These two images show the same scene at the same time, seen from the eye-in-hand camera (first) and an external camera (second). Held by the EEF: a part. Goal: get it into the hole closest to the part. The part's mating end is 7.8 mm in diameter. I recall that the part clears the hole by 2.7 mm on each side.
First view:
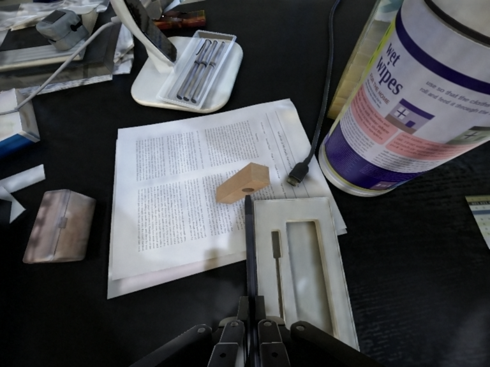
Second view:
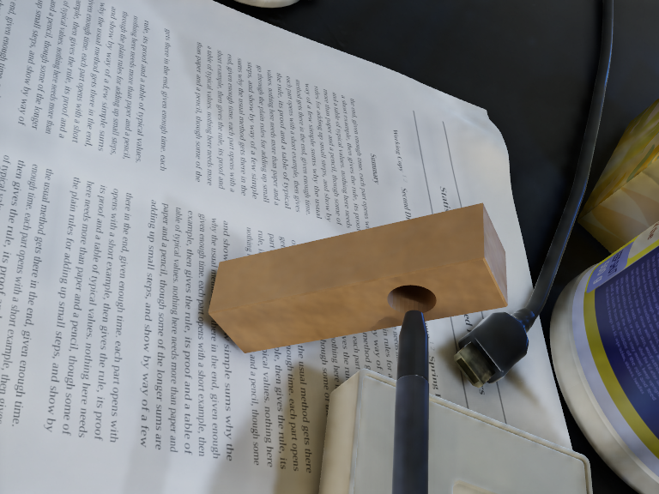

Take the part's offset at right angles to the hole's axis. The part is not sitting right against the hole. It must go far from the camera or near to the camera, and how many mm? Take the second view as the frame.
Far from the camera, by 1.9 mm.
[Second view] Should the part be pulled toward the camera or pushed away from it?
pushed
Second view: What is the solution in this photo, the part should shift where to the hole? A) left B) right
A
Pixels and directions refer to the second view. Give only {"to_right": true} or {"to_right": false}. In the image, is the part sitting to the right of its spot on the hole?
{"to_right": true}
